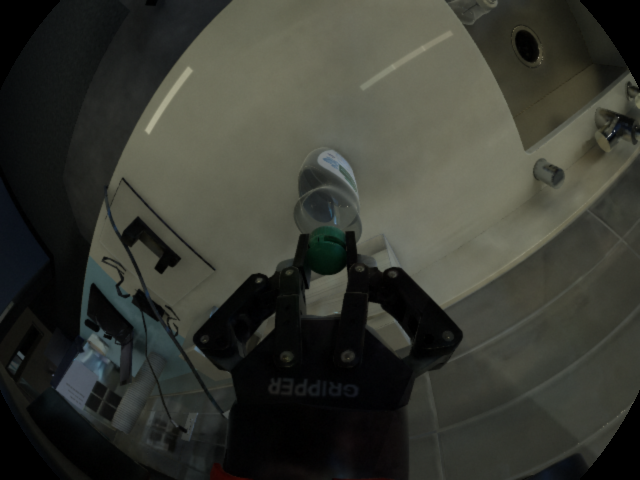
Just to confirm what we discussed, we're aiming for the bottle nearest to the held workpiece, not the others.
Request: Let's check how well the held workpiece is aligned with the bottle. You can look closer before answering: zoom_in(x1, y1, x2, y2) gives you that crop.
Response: zoom_in(280, 190, 380, 290)
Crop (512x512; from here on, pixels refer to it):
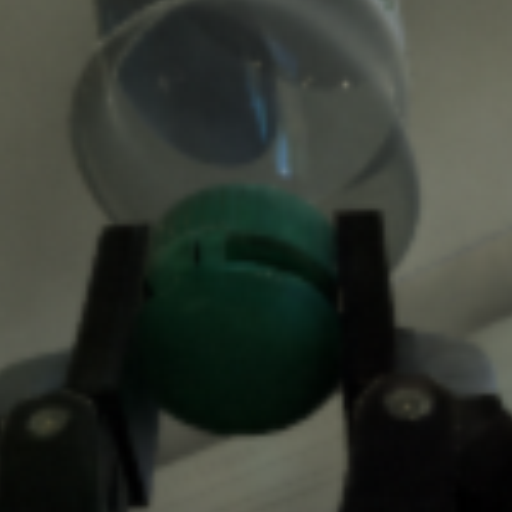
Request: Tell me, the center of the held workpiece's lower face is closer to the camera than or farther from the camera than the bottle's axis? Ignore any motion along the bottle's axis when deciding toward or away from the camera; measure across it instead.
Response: closer
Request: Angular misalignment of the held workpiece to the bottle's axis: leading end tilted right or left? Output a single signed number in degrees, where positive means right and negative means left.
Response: 0
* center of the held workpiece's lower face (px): (244, 270)
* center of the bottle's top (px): (241, 250)
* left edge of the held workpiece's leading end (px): (142, 263)
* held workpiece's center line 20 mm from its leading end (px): (239, 355)
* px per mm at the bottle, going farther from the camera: 5.4
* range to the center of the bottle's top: 19.5 cm
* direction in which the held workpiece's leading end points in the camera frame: [0.06, -0.55, 0.83]
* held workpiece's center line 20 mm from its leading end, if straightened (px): (239, 354)
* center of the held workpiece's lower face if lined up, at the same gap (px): (238, 301)
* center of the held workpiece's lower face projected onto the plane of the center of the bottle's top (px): (247, 221)
